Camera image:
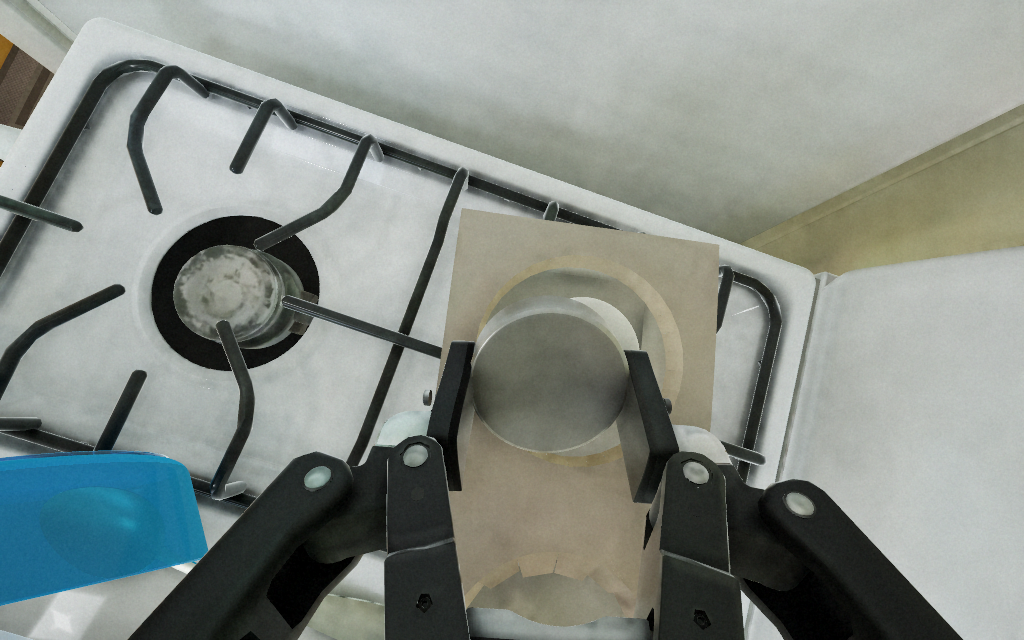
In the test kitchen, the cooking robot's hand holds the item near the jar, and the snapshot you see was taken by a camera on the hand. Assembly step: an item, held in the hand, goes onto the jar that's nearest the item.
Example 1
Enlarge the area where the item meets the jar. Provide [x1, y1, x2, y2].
[310, 150, 690, 530]
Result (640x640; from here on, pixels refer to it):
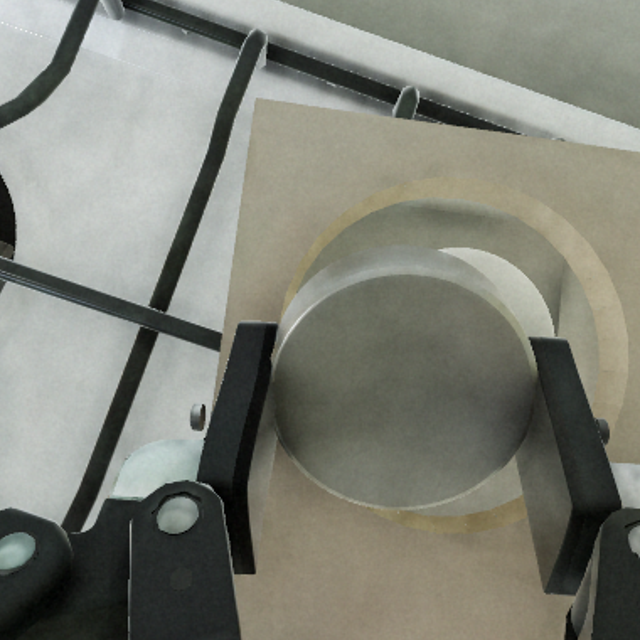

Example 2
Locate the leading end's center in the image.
[397, 363]

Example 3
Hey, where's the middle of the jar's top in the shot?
[464, 342]

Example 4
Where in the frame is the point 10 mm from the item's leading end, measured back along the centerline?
[400, 388]

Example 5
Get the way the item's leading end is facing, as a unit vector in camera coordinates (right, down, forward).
[0.01, -0.33, 0.95]

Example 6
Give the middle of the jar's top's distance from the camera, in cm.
15.1 cm

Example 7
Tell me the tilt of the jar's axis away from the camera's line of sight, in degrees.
16.1

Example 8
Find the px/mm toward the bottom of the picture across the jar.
4.9

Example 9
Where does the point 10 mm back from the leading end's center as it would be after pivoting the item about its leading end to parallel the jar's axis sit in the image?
[408, 361]

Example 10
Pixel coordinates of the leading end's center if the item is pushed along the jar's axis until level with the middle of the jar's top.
[384, 365]

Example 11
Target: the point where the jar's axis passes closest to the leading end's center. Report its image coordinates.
[485, 337]

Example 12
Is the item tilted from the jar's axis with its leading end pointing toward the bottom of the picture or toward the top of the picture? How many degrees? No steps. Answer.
26.9° up

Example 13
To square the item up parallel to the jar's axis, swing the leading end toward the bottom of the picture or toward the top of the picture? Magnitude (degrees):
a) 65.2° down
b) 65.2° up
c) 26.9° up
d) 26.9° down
d

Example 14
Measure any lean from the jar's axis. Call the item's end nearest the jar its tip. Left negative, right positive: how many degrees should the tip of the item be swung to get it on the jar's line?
-6.3°

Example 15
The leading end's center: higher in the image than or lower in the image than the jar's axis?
Lower

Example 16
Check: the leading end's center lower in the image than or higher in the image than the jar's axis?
Lower

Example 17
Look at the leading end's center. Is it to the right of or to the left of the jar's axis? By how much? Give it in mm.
17 mm left

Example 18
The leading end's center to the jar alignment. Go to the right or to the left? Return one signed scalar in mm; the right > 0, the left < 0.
17
